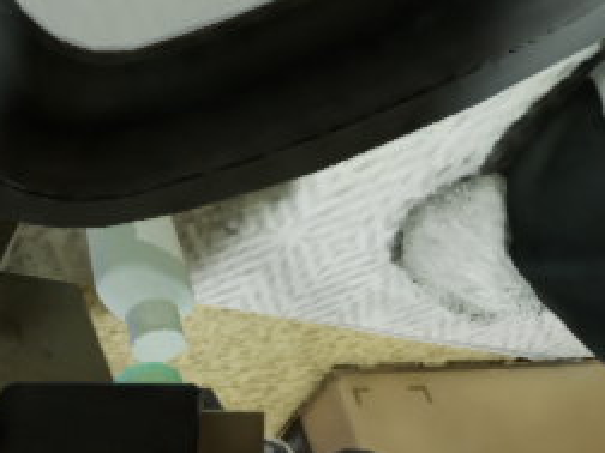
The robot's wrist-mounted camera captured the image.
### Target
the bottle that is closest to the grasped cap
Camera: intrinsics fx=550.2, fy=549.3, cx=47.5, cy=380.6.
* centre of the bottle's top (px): (158, 347)
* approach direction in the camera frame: [-0.07, -0.83, 0.56]
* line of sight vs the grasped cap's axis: 44°
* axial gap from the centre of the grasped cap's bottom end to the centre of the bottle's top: 10.6 mm
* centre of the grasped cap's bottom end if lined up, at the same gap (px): (164, 373)
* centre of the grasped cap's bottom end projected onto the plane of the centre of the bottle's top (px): (141, 360)
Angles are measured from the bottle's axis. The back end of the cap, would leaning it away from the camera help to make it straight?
Yes
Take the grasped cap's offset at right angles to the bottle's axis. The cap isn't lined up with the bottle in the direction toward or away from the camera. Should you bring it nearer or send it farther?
Nearer
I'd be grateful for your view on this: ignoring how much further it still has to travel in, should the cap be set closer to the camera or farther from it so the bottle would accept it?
closer
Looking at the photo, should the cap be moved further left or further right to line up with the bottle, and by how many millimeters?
Further right, 6.2 mm
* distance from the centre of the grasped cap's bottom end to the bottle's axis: 8.4 mm
